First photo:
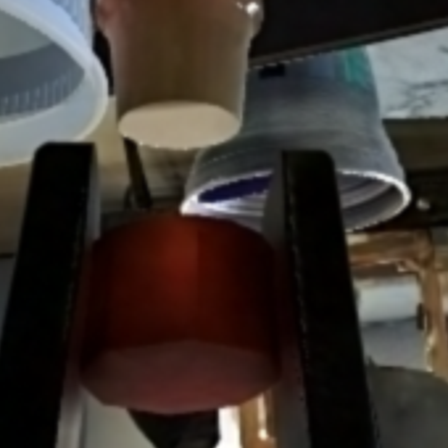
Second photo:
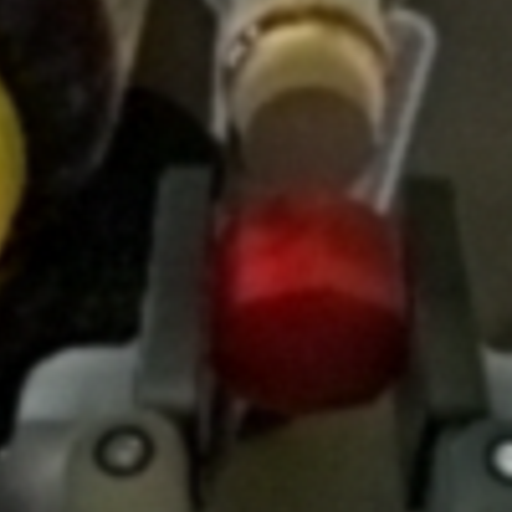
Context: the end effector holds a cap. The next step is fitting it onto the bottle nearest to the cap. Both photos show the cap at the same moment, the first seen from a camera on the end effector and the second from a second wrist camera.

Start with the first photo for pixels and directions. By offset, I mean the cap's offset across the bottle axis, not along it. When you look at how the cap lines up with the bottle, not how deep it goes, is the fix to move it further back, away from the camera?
Yes
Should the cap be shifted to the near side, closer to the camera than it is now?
No
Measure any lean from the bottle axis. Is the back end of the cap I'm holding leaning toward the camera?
Yes.
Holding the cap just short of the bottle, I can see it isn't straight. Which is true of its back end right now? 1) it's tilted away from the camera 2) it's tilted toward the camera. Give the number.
2
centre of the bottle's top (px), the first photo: (179, 126)
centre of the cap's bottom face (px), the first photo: (180, 263)
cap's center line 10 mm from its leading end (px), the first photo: (179, 340)
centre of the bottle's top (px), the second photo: (308, 144)
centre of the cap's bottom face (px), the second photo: (308, 261)
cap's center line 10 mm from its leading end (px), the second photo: (308, 325)
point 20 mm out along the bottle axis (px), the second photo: (311, 226)
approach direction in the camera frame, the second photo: [0.01, -0.53, 0.85]
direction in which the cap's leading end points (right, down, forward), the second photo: [0.01, -0.71, 0.70]
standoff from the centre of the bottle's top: 21 mm
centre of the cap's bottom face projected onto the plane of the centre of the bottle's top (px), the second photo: (306, 174)
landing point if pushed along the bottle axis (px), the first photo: (181, 113)
